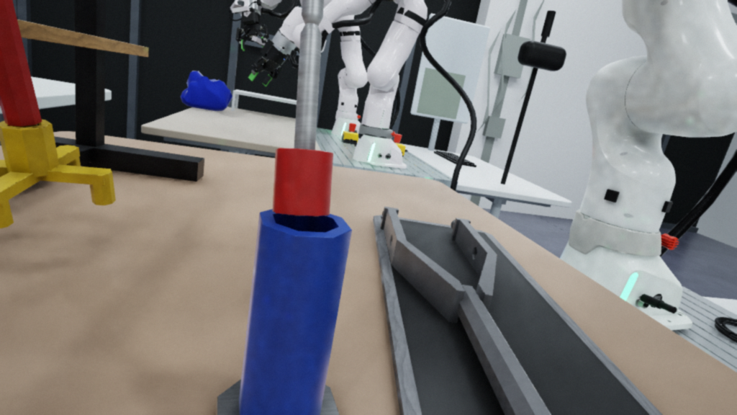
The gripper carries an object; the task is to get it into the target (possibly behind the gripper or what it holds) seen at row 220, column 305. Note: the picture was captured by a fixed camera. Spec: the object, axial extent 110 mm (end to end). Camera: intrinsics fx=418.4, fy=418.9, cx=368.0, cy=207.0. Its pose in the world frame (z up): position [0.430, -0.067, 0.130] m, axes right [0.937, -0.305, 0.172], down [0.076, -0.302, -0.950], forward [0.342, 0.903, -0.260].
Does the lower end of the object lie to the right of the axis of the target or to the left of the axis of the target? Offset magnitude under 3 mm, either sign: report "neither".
neither
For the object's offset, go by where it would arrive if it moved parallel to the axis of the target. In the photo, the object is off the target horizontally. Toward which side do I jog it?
The right side
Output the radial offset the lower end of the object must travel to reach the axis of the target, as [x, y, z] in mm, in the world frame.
[2.3, 1.2, 0.0]
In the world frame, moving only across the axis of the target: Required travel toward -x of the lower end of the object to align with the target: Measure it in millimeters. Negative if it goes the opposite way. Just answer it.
-2.3
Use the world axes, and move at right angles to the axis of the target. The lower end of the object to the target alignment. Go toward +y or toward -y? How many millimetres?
+y, 1.2 mm
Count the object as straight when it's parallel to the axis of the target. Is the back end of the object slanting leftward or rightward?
It slants leftward.
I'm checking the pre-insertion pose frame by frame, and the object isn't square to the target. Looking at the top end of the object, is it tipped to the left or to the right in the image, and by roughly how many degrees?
To the left, about 5°
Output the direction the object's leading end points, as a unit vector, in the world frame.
[0.03, -0.23, -0.97]
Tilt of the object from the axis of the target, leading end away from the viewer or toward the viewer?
Toward
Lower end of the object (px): (300, 213)
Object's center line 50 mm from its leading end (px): (309, 62)
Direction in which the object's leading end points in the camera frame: [-0.07, 1.00, 0.06]
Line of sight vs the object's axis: 85°
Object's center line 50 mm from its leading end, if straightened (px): (322, 58)
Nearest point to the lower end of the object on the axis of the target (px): (306, 212)
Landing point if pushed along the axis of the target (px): (299, 221)
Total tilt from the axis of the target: 13°
